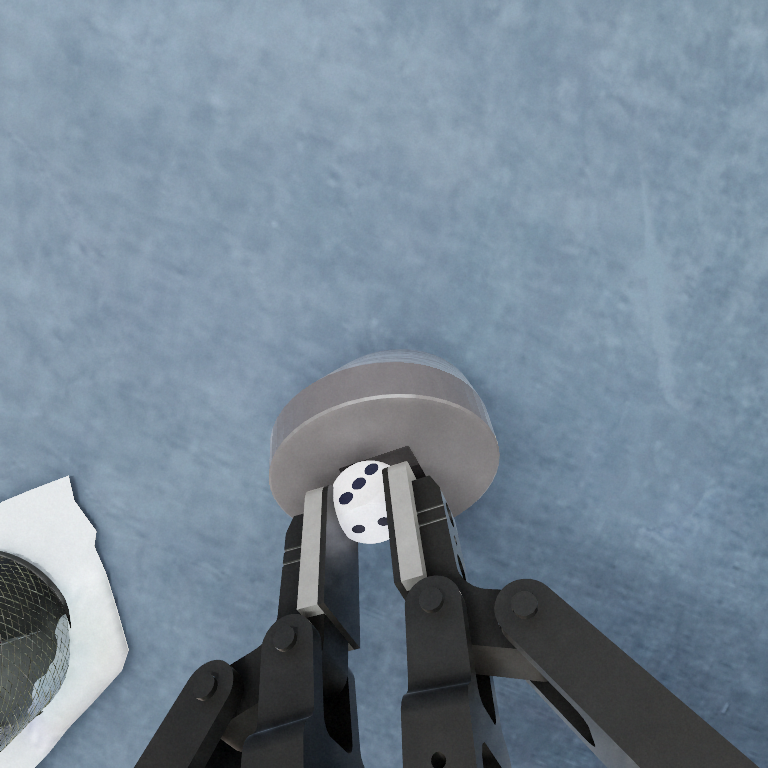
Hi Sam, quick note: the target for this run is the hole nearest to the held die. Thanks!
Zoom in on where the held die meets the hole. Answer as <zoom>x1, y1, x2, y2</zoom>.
<zoom>230, 330, 490, 590</zoom>
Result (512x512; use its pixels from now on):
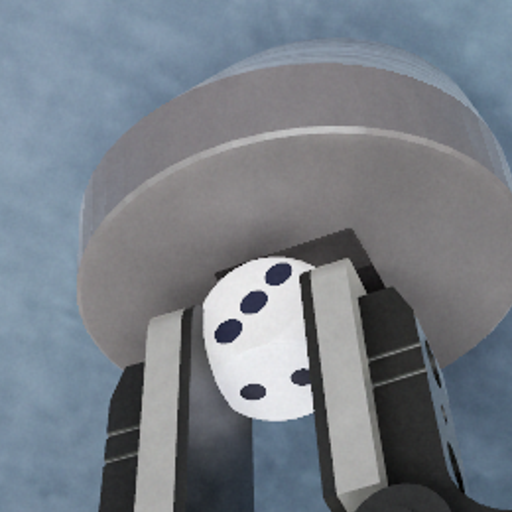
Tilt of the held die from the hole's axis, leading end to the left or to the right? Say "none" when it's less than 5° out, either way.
none
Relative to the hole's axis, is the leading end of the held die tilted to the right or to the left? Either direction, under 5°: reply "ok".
ok
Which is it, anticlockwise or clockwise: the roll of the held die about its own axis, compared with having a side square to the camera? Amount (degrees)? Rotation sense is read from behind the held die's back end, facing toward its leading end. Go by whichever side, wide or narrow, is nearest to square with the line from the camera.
21° anticlockwise
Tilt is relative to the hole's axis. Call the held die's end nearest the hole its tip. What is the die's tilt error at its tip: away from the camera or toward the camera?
The tip is off by 6° away from the camera.
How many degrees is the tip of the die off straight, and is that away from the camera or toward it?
6°, away from the camera
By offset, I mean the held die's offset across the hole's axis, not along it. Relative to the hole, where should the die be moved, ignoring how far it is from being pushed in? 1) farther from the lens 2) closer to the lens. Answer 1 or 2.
1
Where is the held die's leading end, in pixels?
x=274, y=295
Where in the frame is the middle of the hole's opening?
x=307, y=291
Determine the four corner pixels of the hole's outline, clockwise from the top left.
x=212, y=273, x=351, y=227, x=397, y=307, x=267, y=348
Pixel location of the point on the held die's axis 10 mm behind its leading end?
x=276, y=347
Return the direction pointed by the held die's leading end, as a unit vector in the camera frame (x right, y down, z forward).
[-0.05, -0.61, 0.79]
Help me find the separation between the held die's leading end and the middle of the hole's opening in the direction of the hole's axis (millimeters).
5.0
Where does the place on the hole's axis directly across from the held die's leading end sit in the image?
x=311, y=317
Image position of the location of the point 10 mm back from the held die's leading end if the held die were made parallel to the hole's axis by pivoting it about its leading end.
x=281, y=352
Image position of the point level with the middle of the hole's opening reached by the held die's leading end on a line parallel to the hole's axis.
x=271, y=268
